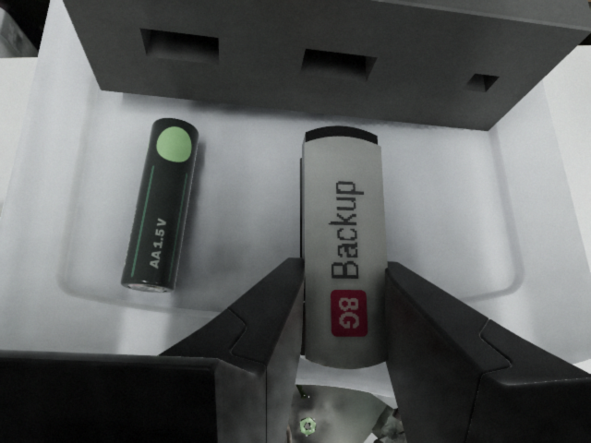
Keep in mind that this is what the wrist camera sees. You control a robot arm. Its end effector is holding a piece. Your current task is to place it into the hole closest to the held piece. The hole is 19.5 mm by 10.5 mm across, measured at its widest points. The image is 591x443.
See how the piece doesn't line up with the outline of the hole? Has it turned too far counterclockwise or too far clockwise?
counterclockwise
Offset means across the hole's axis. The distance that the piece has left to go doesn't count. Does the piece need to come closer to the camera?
No.
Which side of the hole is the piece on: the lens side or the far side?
the lens side
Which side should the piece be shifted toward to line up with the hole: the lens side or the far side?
the far side
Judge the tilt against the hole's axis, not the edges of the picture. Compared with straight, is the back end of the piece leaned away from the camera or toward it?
Away from the camera
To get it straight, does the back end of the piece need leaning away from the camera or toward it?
Toward the camera
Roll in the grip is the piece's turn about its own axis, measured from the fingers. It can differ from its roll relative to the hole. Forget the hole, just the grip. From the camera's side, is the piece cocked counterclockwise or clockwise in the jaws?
clockwise
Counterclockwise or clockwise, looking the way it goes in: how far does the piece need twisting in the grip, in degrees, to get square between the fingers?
counterclockwise, 6 degrees
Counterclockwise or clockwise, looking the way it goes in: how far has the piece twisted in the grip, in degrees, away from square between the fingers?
clockwise, 6 degrees
